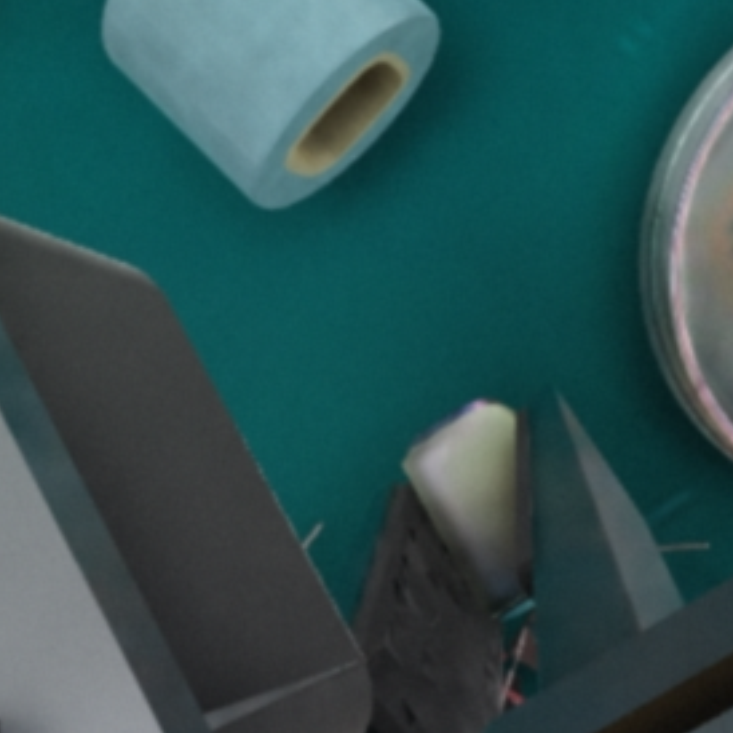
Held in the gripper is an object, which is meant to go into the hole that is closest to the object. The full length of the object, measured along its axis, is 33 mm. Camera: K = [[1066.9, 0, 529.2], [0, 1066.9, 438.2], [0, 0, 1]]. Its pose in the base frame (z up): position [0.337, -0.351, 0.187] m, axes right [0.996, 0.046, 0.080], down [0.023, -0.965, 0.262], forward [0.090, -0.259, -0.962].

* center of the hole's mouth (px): (350, 116)
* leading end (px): (453, 426)
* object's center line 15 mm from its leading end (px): (508, 522)
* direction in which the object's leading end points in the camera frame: [-0.50, -0.84, 0.22]
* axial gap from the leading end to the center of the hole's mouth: 36.9 mm
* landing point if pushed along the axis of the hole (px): (256, 228)

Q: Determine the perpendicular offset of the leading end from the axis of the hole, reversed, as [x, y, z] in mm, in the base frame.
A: [12.5, 14.8, 3.0]

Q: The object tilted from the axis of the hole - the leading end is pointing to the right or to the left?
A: right

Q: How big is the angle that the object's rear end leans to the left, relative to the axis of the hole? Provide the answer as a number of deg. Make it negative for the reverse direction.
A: 14

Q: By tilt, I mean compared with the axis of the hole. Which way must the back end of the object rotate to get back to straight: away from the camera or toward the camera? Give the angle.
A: Away from the camera, 15°

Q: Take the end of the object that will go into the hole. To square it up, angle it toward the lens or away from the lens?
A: Toward the lens

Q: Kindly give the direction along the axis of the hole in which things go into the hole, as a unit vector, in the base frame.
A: [-0.72, 0.66, -0.22]

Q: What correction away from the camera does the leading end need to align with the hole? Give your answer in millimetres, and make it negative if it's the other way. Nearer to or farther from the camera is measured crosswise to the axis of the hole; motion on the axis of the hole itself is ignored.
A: -5.1

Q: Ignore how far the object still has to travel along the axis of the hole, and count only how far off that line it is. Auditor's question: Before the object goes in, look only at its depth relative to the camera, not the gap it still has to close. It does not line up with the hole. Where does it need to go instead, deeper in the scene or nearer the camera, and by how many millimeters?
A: Nearer the camera, 5.1 mm

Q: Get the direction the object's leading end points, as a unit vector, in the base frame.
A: [-0.49, 0.73, -0.47]

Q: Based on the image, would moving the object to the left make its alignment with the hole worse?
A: Yes
